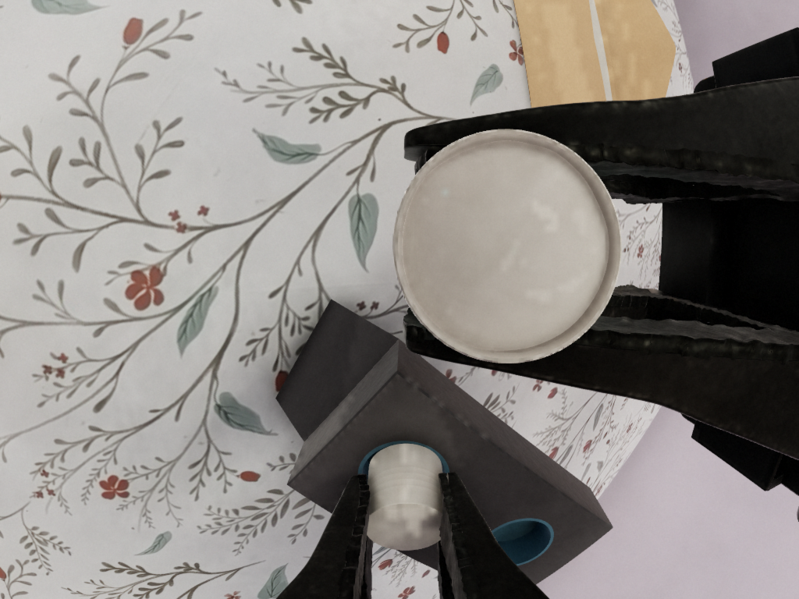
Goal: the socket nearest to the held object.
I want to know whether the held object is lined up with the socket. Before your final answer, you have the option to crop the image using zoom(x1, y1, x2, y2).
zoom(330, 380, 500, 550)
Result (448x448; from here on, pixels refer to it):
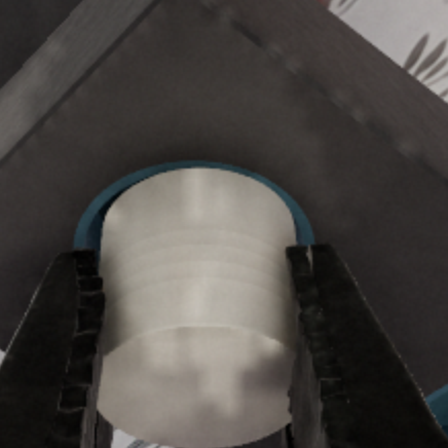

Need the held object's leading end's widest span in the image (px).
192

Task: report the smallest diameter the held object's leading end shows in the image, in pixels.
131

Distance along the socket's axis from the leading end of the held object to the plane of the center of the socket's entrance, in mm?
1.9 mm

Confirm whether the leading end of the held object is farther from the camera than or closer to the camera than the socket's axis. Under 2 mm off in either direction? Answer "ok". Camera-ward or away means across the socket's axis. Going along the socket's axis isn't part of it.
closer

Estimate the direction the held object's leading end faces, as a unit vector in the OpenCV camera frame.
[0.00, -0.35, 0.94]

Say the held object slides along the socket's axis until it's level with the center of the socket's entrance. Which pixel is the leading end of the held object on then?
(198, 225)

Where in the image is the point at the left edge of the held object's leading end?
(102, 236)

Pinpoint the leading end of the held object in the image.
(198, 236)

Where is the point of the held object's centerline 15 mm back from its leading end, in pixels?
(200, 348)

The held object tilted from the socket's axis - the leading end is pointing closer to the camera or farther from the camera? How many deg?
7 degrees closer

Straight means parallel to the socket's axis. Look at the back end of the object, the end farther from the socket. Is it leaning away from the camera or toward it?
Away

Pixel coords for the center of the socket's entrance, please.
(194, 258)

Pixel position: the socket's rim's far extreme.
(193, 335)
